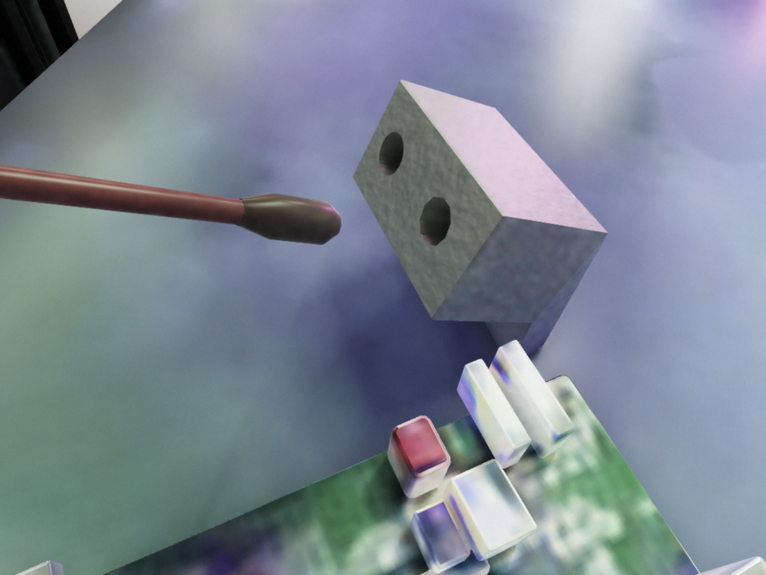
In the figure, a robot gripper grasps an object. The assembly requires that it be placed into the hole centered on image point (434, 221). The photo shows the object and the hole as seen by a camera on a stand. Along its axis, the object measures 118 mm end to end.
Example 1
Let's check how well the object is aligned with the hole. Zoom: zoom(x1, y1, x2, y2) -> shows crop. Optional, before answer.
zoom(230, 120, 640, 530)
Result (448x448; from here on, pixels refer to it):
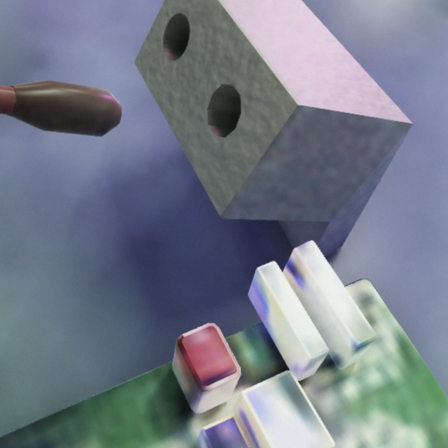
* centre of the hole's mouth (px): [223, 110]
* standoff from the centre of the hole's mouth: 32.4 mm
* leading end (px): [115, 114]

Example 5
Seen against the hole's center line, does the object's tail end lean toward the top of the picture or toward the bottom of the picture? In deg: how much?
0°
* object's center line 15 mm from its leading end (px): [38, 104]
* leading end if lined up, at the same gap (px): [94, 91]
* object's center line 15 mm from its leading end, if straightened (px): [38, 104]

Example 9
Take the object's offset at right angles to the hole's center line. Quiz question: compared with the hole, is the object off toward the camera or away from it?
Toward it

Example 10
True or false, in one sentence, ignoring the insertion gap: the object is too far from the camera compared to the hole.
False, it is not too far from the camera.
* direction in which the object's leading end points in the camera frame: [0.83, 0.05, 0.55]
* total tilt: 1°
